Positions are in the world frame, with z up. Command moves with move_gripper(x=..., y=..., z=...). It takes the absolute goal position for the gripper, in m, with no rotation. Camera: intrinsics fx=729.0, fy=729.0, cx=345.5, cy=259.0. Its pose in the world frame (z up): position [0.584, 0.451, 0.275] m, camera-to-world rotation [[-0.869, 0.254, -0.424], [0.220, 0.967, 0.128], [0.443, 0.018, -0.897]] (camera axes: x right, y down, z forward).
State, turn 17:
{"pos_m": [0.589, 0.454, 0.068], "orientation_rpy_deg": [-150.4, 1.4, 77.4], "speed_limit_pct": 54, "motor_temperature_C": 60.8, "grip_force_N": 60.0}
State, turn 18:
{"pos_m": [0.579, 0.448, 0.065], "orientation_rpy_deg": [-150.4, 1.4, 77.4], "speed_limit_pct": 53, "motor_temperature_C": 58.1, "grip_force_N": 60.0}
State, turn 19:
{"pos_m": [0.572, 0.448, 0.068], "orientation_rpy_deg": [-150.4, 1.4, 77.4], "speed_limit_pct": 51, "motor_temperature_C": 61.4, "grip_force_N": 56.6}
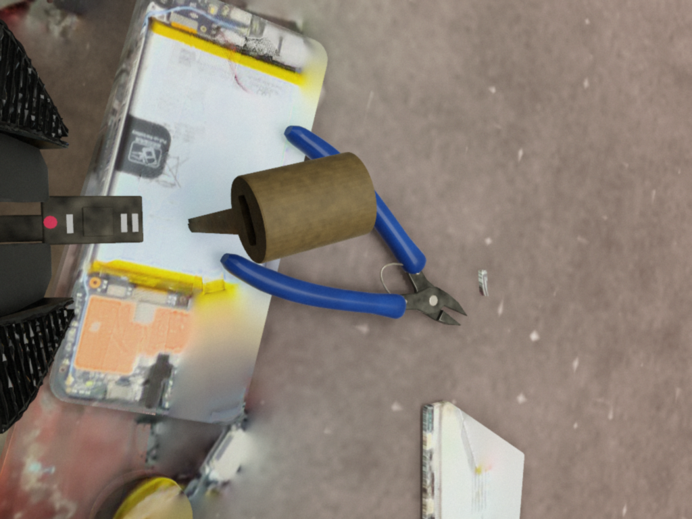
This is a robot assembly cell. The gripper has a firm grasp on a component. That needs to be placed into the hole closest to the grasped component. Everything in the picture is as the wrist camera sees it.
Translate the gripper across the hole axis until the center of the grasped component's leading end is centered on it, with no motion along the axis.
move_gripper(x=0.572, y=0.456, z=0.065)
